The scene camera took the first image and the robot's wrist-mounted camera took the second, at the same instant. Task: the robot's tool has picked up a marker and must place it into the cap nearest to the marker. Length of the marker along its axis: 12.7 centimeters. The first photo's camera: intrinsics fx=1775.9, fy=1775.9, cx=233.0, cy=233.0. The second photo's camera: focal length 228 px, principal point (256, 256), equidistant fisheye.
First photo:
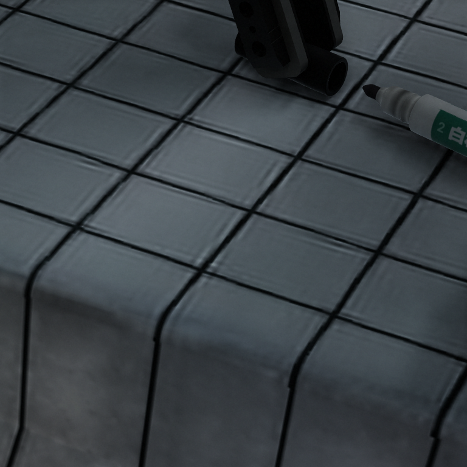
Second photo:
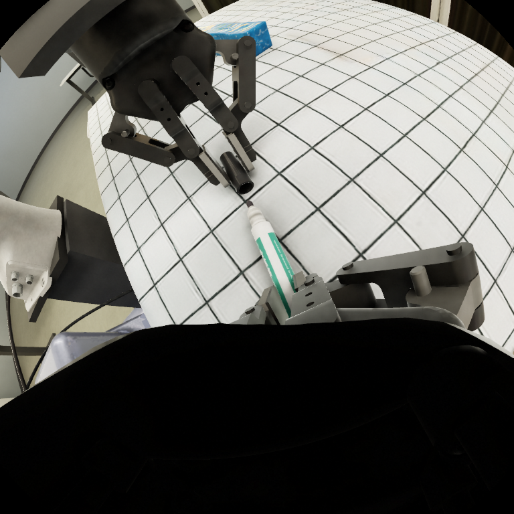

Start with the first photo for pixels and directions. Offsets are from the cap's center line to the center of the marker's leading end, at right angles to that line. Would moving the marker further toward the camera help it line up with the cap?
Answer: No
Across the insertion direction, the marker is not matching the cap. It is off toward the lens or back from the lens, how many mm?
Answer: Toward the lens, 4.3 mm.
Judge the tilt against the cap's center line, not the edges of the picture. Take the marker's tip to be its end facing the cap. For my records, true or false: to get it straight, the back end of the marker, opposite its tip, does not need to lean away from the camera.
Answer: False
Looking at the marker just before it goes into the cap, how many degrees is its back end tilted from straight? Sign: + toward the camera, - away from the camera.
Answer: +4°
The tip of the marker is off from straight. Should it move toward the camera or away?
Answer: toward
